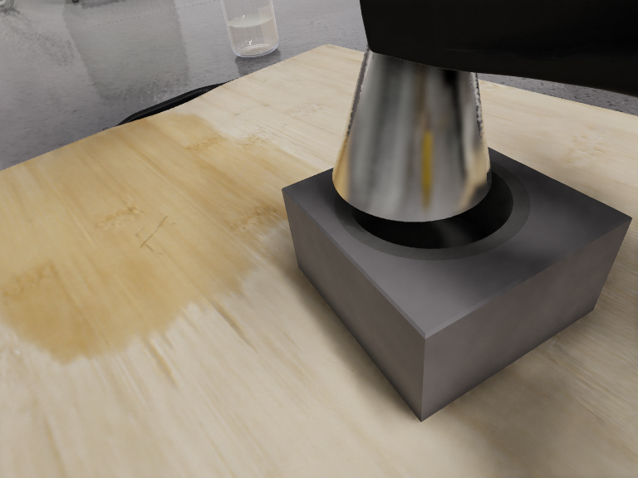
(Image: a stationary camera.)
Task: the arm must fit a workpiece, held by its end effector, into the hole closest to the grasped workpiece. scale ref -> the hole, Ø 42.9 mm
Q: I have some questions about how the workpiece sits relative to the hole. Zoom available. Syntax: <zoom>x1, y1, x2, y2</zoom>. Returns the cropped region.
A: <zoom>258, 0, 638, 380</zoom>
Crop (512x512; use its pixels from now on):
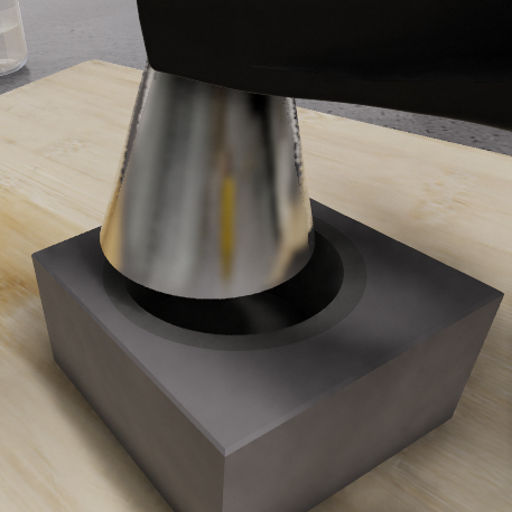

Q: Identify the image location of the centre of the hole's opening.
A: [228, 263]

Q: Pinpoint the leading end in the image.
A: [204, 232]

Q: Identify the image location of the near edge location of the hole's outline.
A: [228, 335]

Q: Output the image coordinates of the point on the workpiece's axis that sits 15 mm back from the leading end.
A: [208, 163]

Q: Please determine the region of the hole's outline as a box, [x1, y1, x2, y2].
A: [121, 209, 343, 334]

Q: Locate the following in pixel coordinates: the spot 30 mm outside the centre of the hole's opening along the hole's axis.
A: [234, 117]

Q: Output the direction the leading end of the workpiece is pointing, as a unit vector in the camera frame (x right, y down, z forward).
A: [0.08, 0.74, 0.67]

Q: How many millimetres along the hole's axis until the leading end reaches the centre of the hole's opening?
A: 5.9 mm

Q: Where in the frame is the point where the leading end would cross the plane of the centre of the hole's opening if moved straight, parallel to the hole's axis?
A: [203, 257]

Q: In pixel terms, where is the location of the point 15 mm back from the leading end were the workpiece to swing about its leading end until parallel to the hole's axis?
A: [204, 162]

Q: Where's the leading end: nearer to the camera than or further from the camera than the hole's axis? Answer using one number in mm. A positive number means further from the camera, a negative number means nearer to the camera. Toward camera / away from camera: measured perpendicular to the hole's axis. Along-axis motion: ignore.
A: +2.2

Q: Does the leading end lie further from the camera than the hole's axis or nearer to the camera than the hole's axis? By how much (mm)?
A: 2.2 mm further

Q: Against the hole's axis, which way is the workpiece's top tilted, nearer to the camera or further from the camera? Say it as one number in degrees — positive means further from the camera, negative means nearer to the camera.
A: -1.3

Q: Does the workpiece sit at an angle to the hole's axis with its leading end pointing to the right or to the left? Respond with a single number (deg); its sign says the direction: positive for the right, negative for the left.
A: -2.8

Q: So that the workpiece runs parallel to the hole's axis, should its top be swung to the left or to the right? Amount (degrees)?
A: 2.8 degrees left

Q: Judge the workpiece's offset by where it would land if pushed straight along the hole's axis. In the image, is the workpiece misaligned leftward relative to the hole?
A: Yes
